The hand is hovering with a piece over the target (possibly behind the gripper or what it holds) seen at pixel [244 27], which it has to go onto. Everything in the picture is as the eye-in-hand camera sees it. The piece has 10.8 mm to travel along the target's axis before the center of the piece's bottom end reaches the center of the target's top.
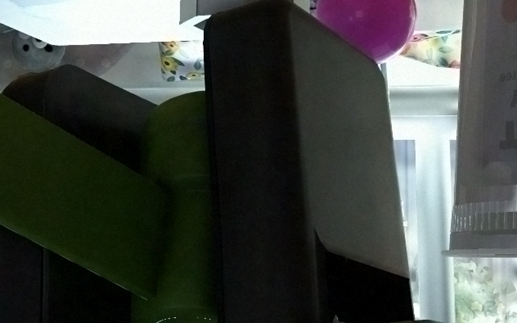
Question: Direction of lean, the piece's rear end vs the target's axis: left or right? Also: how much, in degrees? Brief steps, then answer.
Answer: Leading end at (239, 139)
10 mm back along its center line: (221, 234)
If it were straight, that would be at (237, 246)
The difference has a component of 15.7 px left
At about 10.93 px/mm, that's 15.7 / 10.93 = 1.4 mm
Its rear end leans asin(1.4 / 10) = 8° that way, so its leading end points right
Answer: 8 degrees left
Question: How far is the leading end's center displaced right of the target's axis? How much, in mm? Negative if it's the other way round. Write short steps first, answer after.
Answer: Leading end at (239, 139), target at (244, 27)
Gap along the axis ≈ 10.8 mm
Pushed straight on, it lands at (241, 28)
Its miss has a component of 3.0 px left
Scale that way ≈ 10.31 px/mm
Offset = 3.0 / 10.31 = 0.3 mm
Answer: -0.3
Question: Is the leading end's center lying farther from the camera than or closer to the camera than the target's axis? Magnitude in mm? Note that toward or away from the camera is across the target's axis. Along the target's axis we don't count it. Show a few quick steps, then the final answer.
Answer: Leading end at (239, 139), target at (244, 27)
Gap along the axis ≈ 10.8 mm
Pushed straight on, it lands at (241, 28)
Its miss has a component of 1.5 px farther from the camera
Scale that way ≈ 2.08 px/mm
Offset = 1.5 / 2.08 = 0.7 mm
Answer: 0.7 mm farther
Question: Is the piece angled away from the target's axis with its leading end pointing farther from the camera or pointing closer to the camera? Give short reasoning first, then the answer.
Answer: If it were straight, the piece would be seen about 84° from end-on
It's seen about 60° from end-on
Its rear end leans 84 - 60 = 24° closer to the camera, so its leading end points farther from the camera
Answer: farther
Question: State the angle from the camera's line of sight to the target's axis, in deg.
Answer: 78
